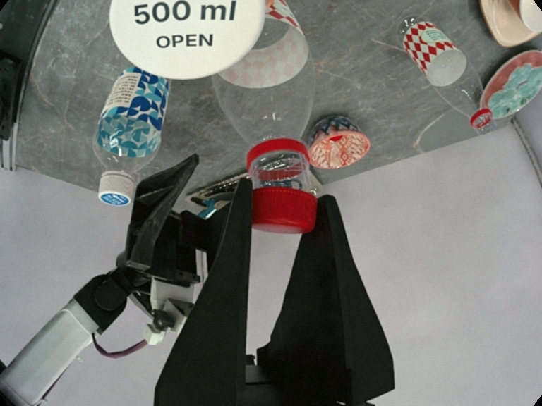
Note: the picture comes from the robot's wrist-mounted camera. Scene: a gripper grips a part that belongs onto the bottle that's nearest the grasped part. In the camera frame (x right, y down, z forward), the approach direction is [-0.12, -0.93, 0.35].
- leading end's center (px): [281, 198]
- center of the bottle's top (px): [282, 191]
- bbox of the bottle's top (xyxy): [254, 178, 310, 201]
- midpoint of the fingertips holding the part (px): [278, 204]
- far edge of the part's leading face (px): [283, 207]
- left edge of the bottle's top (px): [253, 195]
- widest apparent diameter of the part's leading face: 71 px
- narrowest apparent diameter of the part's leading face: 20 px
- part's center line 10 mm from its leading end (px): [279, 222]
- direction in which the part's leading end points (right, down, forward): [0.09, -0.96, 0.26]
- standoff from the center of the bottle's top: 4.1 mm
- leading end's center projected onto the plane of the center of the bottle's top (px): [280, 189]

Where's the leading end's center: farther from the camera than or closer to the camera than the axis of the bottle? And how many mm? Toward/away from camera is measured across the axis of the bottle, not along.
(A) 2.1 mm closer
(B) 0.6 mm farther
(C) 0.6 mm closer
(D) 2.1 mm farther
A

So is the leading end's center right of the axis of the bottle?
no

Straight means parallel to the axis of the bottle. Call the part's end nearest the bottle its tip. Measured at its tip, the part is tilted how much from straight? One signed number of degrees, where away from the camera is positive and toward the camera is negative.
-4°

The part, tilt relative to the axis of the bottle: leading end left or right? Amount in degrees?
12° right

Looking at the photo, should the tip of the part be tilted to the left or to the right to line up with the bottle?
To the left.
